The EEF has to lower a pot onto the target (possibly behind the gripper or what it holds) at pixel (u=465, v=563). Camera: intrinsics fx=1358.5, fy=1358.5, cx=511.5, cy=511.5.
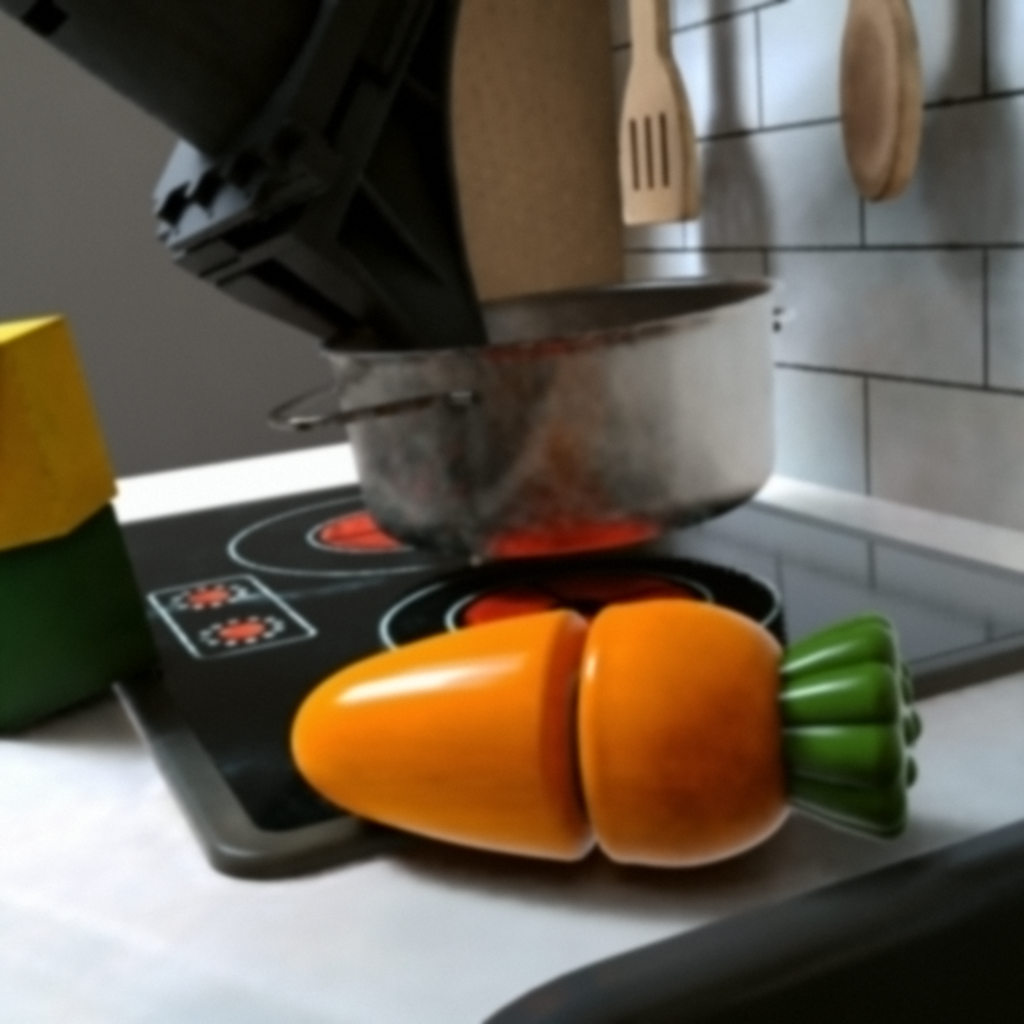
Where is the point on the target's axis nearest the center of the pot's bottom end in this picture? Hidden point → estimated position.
[461, 519]
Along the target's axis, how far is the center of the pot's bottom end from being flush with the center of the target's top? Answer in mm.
12 mm
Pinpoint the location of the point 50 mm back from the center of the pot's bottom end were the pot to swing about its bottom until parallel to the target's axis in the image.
[556, 318]
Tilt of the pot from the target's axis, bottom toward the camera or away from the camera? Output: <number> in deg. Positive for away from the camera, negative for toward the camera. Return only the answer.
1
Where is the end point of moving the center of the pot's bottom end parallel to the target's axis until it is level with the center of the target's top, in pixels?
[575, 548]
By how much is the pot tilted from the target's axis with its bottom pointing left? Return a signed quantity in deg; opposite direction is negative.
-2
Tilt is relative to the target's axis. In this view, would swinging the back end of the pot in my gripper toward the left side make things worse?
Yes
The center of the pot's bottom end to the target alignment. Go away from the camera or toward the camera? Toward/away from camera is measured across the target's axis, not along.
Toward
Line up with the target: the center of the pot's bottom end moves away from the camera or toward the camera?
Toward
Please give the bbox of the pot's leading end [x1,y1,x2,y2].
[386, 459, 762, 561]
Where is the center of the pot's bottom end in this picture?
[572, 504]
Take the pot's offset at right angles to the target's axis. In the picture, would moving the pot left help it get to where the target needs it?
Yes
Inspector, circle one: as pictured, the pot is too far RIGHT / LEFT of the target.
Right
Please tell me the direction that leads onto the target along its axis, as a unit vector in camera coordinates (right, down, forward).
[0.09, 0.97, 0.22]
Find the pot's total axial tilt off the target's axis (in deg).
3 deg
